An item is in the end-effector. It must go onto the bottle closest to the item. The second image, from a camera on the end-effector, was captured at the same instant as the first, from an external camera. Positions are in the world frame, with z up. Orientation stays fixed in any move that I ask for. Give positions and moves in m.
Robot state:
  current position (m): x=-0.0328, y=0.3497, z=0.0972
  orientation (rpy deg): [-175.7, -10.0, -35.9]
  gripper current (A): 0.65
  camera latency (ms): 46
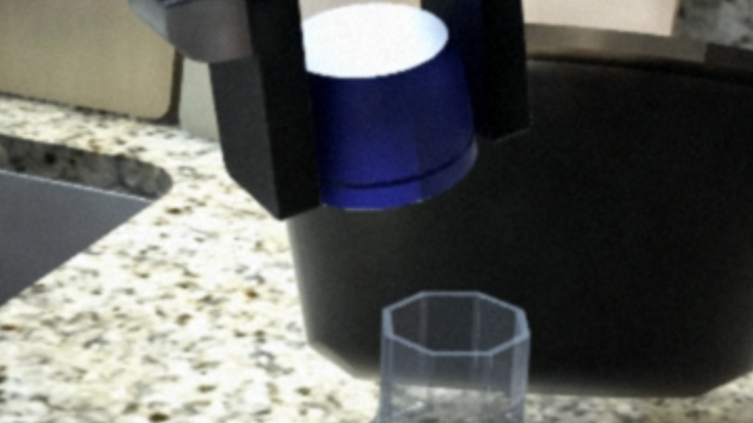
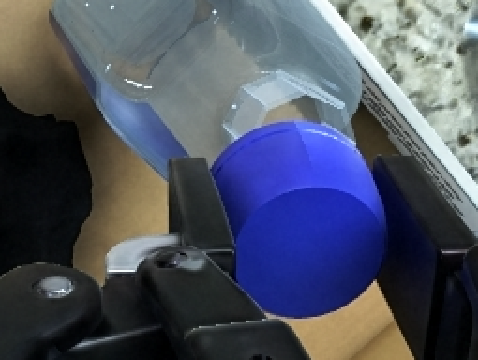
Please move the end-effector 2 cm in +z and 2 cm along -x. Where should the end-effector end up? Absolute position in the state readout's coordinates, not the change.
x=-0.0528, y=0.3497, z=0.1172

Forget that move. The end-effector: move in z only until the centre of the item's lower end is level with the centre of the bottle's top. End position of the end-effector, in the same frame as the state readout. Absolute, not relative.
x=-0.0328, y=0.3497, z=0.0662
